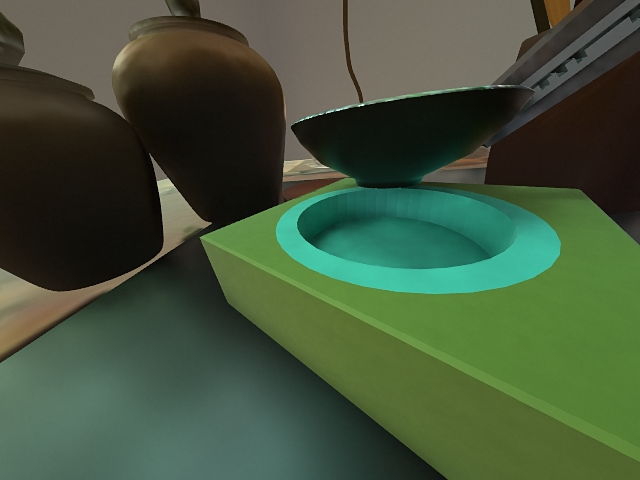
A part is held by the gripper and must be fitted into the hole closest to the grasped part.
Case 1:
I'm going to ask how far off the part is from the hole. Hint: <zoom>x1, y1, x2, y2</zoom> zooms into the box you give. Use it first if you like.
<zoom>250, 10, 630, 390</zoom>
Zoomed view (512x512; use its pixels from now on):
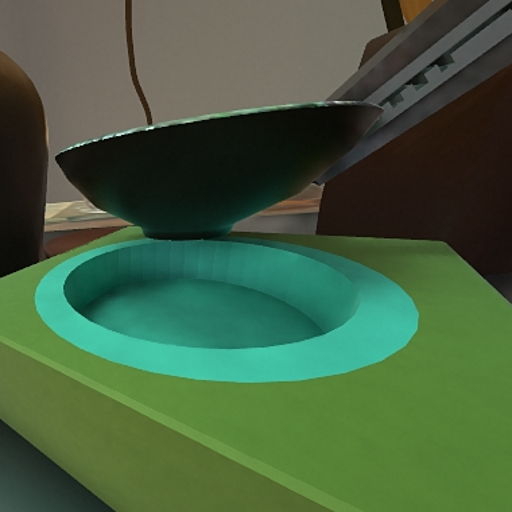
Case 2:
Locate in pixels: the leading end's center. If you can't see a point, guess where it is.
(185, 232)
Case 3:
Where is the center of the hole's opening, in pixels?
(188, 272)
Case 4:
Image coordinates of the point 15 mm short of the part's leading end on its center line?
(187, 186)
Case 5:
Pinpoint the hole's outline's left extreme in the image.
(72, 270)
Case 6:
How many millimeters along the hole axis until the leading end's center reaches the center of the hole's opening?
6 mm
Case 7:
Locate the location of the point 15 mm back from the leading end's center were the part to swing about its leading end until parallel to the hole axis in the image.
(188, 186)
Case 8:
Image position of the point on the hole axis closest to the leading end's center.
(189, 252)
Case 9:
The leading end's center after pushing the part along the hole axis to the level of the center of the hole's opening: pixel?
(184, 248)
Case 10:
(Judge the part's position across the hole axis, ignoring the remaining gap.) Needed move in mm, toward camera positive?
24 mm
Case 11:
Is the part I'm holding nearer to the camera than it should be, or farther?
It's farther than it should be.
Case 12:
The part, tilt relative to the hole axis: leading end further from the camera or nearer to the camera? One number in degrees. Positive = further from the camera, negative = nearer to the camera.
-3
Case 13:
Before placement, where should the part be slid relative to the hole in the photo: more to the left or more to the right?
It should be slid more to the right.
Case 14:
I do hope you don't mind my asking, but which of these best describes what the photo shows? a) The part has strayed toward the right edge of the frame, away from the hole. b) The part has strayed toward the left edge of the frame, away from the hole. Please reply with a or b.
b
